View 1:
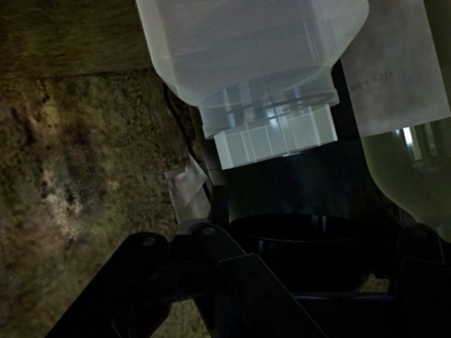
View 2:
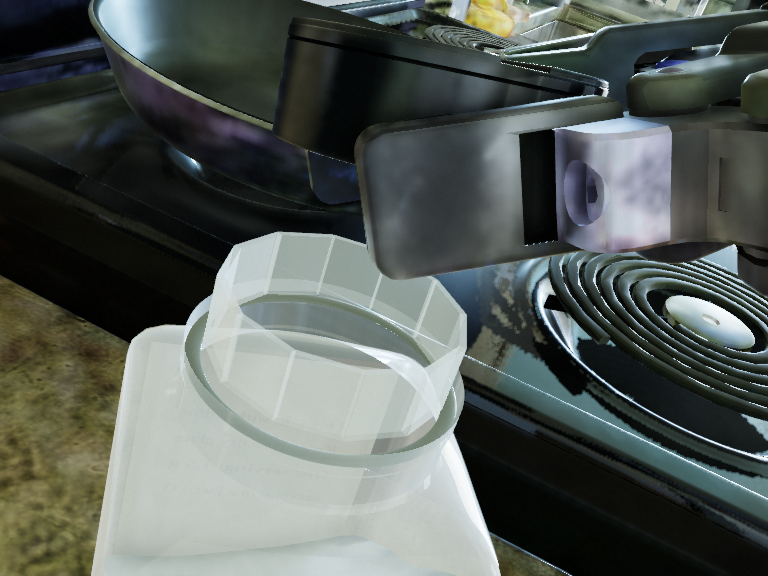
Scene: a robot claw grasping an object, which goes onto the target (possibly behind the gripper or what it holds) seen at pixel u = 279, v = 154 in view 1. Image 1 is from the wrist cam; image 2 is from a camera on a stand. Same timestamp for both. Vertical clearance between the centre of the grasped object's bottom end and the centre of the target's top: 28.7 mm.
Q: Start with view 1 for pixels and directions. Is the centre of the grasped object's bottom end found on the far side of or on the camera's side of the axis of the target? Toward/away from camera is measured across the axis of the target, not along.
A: Camera's side

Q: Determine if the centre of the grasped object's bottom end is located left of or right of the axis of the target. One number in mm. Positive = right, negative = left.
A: -0.6

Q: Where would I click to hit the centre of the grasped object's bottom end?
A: [296, 225]

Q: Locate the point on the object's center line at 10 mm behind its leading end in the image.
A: [296, 249]

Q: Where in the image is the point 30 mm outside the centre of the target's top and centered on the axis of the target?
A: [297, 224]

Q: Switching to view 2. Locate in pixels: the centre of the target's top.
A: [347, 295]

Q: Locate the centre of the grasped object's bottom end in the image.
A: [426, 161]

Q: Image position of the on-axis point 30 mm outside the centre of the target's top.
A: [391, 150]

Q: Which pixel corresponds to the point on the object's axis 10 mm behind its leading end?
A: [438, 105]

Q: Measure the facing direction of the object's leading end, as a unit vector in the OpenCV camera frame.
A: [-0.20, 0.95, 0.26]

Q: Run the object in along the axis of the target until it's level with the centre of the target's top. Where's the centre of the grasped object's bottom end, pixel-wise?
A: [381, 296]

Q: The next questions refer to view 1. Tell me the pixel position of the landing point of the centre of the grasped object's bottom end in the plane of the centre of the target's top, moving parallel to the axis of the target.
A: [278, 155]

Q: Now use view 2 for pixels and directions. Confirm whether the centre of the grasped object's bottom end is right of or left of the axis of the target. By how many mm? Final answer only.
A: 6.4 mm right

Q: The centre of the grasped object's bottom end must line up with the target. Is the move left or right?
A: Left
